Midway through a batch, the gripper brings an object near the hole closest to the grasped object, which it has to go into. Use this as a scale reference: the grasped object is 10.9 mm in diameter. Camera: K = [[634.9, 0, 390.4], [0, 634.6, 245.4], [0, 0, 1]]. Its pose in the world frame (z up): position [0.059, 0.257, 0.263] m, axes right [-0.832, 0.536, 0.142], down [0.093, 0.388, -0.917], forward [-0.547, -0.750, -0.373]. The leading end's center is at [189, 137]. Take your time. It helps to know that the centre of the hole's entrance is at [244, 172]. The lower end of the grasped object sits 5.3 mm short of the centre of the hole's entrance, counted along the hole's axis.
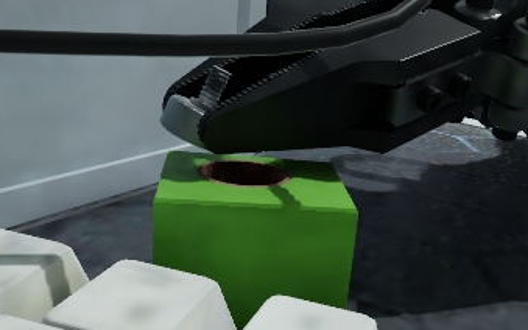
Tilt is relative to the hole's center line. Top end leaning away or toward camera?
away
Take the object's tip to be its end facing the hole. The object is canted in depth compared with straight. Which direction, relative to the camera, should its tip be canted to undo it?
Away from the camera
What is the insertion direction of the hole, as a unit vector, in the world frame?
[0.00, 0.00, -1.00]
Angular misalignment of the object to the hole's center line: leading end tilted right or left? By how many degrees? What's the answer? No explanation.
left, 22°
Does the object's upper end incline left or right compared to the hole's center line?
right
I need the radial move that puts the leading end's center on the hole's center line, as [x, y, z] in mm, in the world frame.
[-8.6, 3.8, 0.0]
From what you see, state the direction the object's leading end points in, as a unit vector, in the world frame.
[0.38, -0.06, -0.92]
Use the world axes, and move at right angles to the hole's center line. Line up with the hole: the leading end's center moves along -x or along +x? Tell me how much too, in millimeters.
-x, 9 mm
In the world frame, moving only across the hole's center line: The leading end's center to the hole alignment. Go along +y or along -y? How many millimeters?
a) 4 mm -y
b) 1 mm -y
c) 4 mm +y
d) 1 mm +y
c
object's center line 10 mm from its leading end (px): [214, 84]
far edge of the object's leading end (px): [190, 131]
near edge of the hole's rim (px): [245, 185]
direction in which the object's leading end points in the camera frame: [-0.48, 0.86, 0.18]
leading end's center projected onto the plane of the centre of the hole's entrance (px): [188, 167]
